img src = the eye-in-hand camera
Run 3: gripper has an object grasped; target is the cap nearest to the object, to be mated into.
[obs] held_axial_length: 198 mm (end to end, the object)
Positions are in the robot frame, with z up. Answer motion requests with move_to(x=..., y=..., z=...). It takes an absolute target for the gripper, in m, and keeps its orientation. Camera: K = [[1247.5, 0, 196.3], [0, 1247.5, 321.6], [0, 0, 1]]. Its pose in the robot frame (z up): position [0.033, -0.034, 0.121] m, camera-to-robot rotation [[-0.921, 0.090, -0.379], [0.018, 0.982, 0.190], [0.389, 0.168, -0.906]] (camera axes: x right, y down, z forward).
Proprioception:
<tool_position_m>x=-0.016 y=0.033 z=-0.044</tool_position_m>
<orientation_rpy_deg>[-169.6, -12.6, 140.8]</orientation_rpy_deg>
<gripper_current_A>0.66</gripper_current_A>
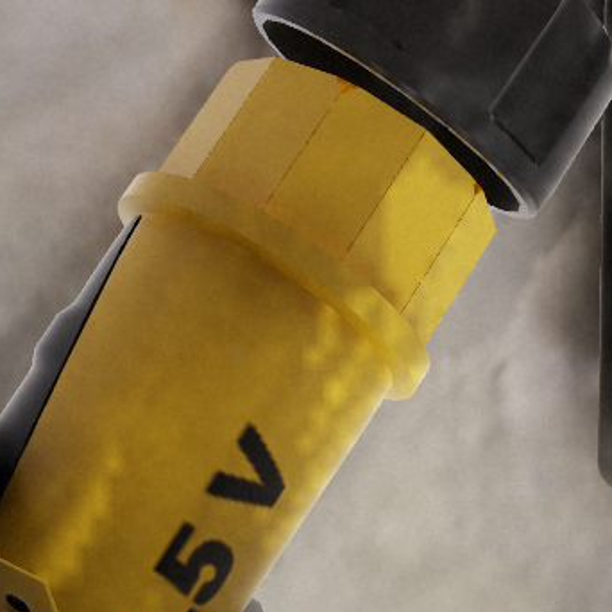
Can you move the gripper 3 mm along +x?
move_to(x=-0.013, y=0.033, z=-0.044)
